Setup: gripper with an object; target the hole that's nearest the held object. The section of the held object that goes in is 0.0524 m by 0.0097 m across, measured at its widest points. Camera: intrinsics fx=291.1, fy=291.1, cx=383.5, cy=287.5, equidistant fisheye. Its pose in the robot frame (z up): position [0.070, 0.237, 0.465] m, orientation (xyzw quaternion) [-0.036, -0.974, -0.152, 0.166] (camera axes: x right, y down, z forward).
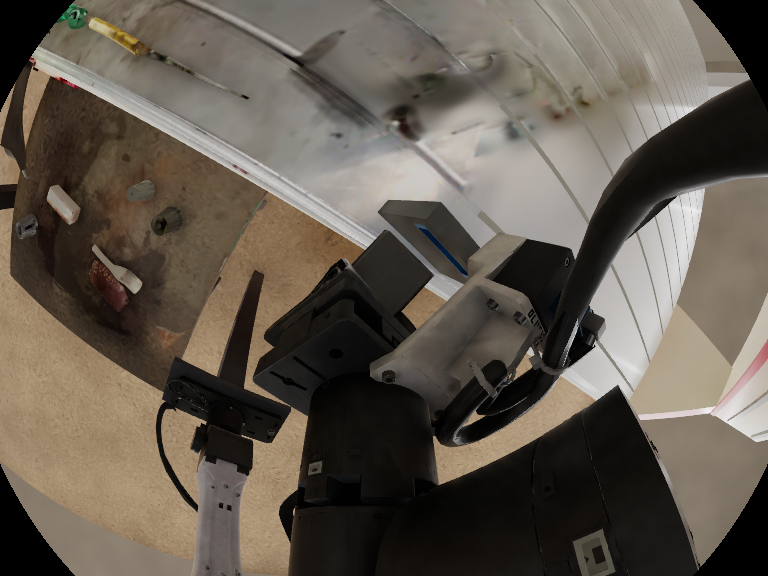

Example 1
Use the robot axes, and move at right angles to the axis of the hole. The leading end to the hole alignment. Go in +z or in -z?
+z
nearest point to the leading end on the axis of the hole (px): (431, 271)
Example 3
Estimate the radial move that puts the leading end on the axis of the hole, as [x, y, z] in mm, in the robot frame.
[-14.5, 13.9, 7.4]
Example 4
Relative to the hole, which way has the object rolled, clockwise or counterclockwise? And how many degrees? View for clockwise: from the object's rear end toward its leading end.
0°
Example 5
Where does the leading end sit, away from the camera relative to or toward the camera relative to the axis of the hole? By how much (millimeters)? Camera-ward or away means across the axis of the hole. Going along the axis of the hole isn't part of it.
Can't tell exactly from this view: probably between 13.0 mm toward and 2.0 mm away. I'd look again from closer, or from another side.
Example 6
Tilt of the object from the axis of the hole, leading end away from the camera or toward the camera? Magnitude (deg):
0°
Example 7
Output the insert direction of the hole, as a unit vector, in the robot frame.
[-0.69, -0.72, 0.00]
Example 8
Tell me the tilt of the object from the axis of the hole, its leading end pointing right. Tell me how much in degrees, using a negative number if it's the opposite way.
1
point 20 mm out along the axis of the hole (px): (430, 273)
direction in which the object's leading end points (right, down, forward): [0.65, -0.76, -0.01]
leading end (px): (410, 252)
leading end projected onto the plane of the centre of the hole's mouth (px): (425, 235)
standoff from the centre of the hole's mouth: 17.8 mm
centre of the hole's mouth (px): (446, 253)
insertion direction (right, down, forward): [0.64, -0.77, -0.01]
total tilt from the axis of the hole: 1°
